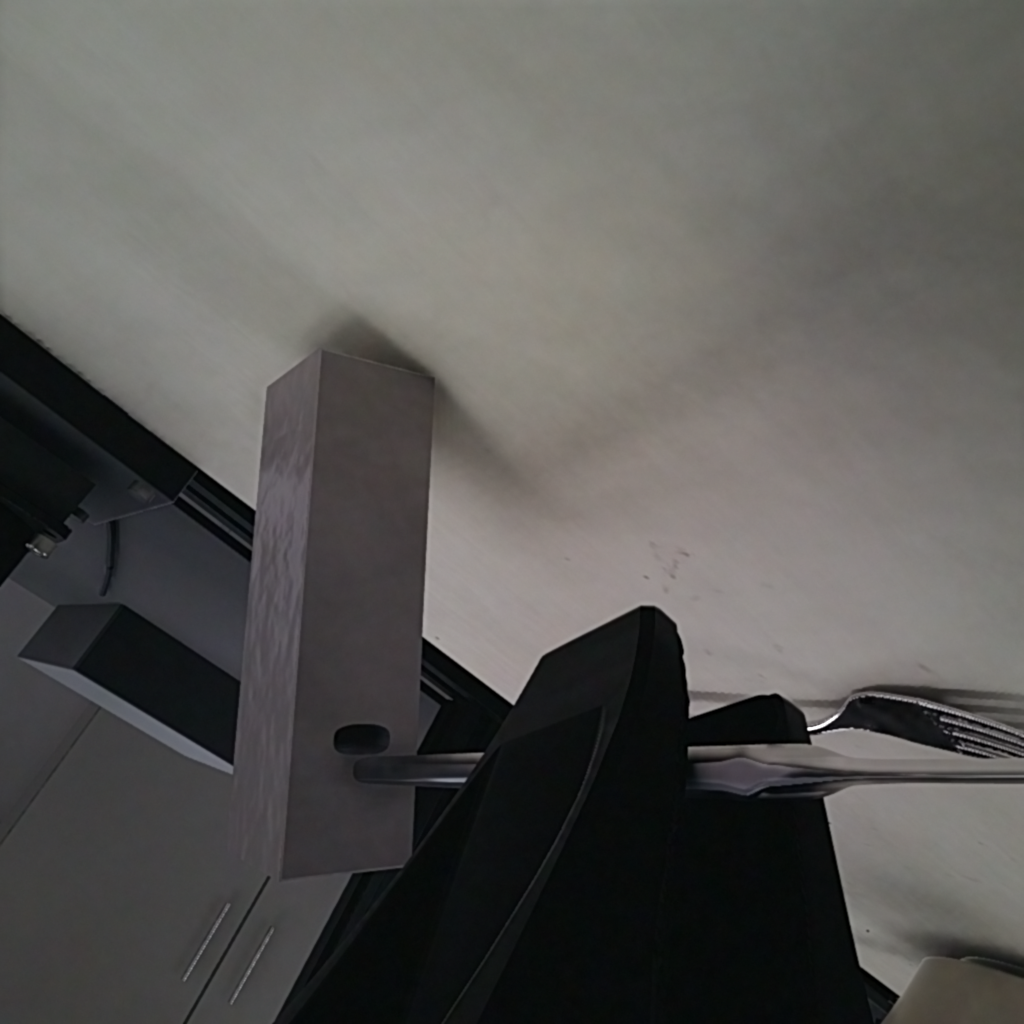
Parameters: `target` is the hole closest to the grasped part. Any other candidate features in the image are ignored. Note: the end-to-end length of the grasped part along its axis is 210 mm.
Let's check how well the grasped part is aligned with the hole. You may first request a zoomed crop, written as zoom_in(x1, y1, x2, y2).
zoom_in(280, 680, 470, 870)
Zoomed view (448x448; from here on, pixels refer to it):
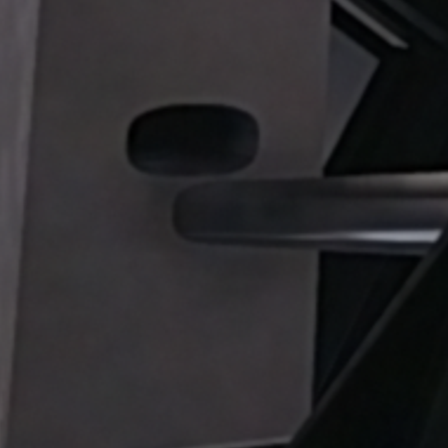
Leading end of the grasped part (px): (220, 212)
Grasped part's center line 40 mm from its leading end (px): (420, 210)
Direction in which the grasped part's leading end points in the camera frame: [-0.47, 0.26, 0.84]
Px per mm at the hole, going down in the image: 12.3
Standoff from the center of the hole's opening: 4.0 mm
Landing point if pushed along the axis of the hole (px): (199, 207)
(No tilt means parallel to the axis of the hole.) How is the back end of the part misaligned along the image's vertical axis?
Tilted up
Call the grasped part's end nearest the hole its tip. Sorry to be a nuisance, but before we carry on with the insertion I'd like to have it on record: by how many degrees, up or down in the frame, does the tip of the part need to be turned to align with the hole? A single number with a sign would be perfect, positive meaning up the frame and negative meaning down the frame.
+5°
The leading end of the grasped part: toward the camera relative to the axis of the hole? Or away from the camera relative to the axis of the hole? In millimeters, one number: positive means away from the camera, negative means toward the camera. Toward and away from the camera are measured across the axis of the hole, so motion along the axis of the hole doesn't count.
2.0
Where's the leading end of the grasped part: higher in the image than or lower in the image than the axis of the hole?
Lower
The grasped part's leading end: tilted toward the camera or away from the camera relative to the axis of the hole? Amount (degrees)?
Away, 8°
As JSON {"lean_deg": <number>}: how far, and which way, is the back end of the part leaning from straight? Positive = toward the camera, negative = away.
{"lean_deg": 8}
